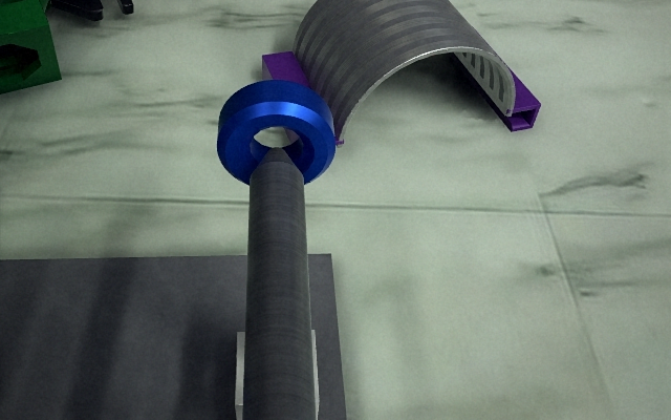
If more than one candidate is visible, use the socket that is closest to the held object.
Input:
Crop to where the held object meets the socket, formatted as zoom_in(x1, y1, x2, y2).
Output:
zoom_in(170, 90, 360, 280)
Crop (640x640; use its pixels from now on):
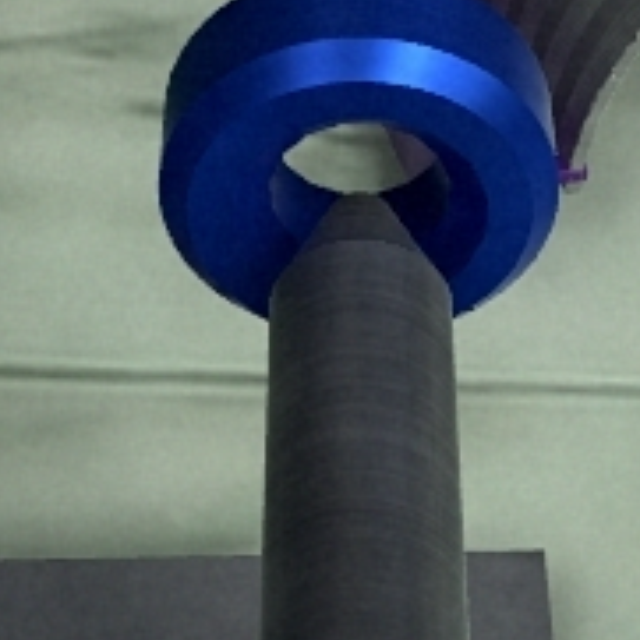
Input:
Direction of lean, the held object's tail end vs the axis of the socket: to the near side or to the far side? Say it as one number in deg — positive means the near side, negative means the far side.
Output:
0
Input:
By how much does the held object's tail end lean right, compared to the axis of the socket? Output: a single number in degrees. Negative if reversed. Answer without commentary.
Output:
0
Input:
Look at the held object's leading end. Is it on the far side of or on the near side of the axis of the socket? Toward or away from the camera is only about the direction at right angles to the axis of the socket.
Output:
Near side
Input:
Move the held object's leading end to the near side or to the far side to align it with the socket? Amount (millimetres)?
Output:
0.7 mm to the far side
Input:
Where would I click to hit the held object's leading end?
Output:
(360, 211)
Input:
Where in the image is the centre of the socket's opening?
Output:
(361, 216)
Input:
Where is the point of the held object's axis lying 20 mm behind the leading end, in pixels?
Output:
(362, 426)
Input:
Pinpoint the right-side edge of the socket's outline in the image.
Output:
(480, 215)
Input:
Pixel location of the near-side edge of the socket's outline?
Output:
(359, 124)
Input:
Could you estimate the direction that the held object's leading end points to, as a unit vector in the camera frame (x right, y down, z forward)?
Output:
[-0.07, -0.73, 0.68]
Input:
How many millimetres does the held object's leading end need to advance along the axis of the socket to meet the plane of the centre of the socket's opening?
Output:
0.3 mm
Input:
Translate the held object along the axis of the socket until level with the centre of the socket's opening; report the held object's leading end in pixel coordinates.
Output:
(360, 209)
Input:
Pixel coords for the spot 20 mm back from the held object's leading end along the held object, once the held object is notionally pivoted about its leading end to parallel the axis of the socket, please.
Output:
(364, 427)
